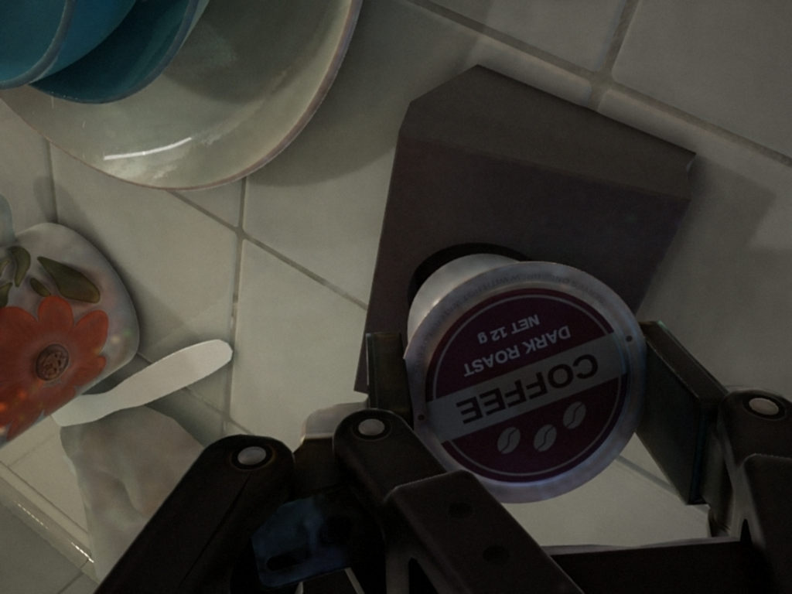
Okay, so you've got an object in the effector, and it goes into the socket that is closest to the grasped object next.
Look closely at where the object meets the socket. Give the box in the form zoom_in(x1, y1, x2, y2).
zoom_in(320, 130, 710, 520)
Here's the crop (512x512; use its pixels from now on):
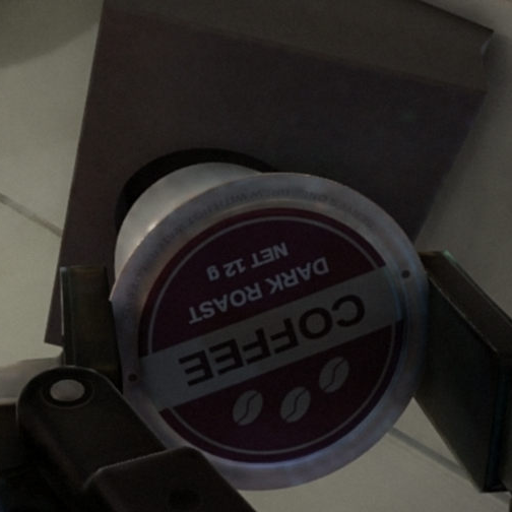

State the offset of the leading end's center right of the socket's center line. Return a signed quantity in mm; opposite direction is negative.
0.3

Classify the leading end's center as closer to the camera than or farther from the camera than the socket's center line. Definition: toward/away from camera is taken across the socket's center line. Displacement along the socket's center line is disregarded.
Closer

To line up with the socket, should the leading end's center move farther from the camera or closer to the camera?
Farther

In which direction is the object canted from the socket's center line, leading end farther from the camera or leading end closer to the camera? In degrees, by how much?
28° farther

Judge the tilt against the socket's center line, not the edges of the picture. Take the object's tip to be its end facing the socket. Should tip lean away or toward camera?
toward

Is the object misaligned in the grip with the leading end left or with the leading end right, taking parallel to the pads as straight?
Left

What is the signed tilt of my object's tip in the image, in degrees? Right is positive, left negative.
-14°

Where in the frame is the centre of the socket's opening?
(212, 229)

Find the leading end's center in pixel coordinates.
(209, 255)

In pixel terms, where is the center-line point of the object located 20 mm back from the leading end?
(232, 287)

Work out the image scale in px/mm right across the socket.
5.0

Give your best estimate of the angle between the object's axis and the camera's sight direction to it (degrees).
20

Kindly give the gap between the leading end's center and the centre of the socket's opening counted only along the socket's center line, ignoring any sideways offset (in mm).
8.9

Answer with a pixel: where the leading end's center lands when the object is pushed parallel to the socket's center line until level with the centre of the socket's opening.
(214, 226)
